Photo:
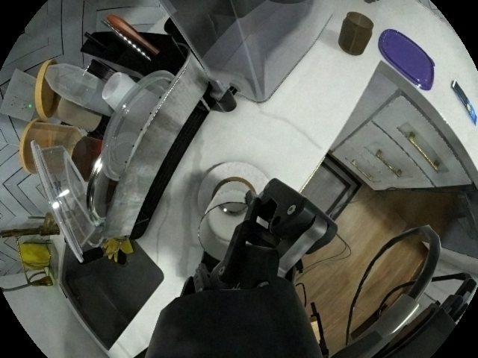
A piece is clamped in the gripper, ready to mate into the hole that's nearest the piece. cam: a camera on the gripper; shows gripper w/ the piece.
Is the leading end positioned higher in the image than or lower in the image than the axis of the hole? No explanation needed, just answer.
higher
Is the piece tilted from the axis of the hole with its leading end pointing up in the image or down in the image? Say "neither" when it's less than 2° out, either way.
up
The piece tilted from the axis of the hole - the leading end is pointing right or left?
left
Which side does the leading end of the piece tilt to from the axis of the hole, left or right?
left
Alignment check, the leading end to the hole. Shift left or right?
left
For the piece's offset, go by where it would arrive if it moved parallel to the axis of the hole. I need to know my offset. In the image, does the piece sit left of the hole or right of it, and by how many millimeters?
Right of it, 5 mm
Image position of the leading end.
(234, 198)
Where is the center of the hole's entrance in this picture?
(233, 200)
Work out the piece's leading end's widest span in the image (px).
33 px
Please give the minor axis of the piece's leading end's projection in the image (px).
31 px
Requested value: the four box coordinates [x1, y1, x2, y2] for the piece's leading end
[218, 182, 251, 213]
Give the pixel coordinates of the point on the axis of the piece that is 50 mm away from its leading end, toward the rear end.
(235, 214)
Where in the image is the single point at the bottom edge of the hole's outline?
(233, 221)
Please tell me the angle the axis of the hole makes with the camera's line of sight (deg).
15°
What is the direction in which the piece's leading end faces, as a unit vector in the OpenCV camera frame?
[-0.03, -0.26, 0.96]
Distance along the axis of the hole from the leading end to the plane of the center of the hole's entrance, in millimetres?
Can't tell exactly when looking along the axis: probably 0 to 23 mm. A look from the side would settle it.
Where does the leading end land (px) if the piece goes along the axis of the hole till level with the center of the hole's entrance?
(236, 198)
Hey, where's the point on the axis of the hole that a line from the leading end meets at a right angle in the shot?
(231, 201)
